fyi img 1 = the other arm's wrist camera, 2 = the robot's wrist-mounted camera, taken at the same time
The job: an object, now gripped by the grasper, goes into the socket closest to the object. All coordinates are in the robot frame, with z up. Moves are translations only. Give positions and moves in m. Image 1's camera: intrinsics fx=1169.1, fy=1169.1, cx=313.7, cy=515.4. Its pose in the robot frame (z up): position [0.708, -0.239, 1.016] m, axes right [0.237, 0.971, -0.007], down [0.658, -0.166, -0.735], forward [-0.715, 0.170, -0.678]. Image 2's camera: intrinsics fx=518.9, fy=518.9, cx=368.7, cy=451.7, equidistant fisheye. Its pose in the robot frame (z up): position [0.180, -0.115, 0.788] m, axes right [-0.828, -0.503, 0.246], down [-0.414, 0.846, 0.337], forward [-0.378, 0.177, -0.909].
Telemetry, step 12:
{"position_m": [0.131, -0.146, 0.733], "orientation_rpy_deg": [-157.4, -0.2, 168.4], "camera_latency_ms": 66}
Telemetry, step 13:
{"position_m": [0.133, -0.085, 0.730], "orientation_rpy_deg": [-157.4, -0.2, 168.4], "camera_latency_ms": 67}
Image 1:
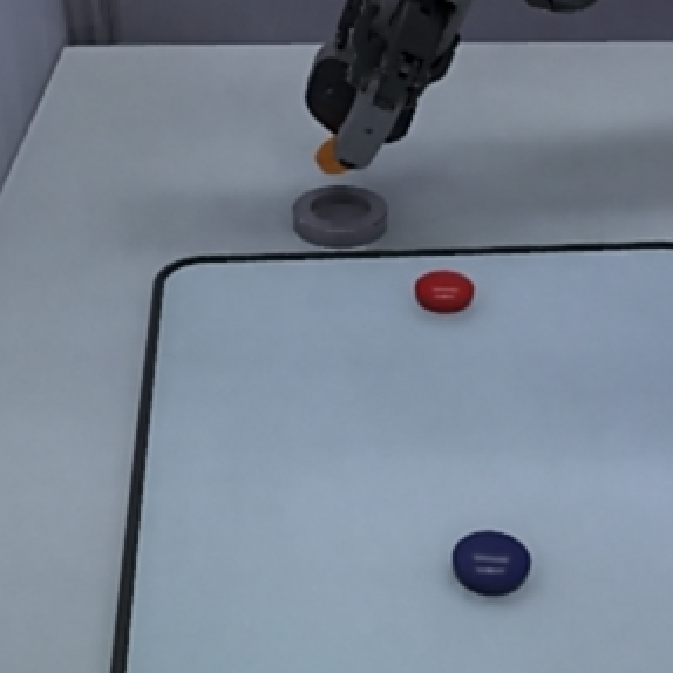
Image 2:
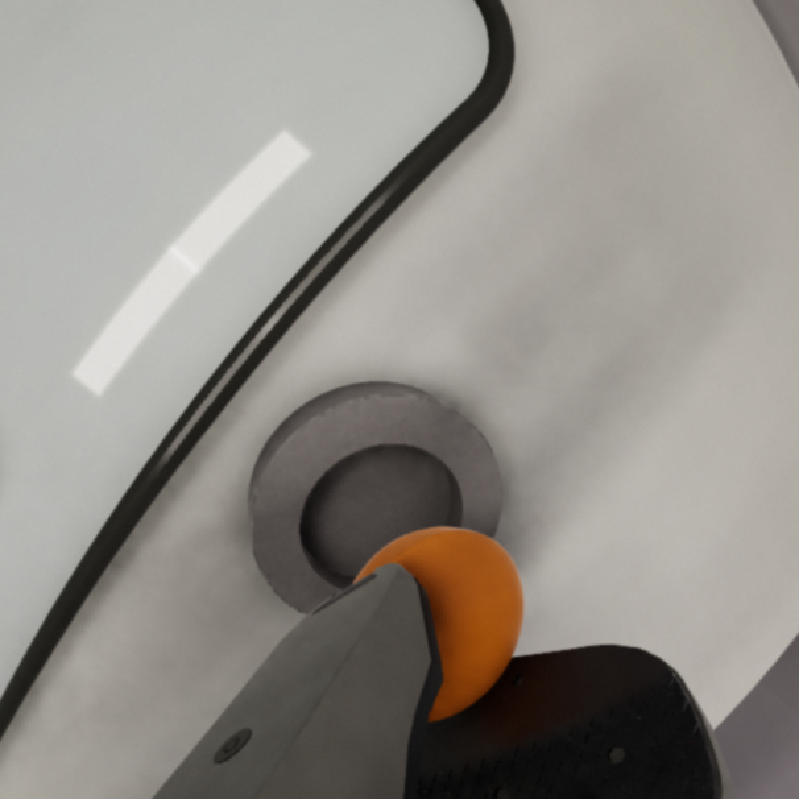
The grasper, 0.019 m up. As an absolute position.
[0.133, -0.085, 0.749]
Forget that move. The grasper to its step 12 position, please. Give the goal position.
[0.131, -0.146, 0.733]
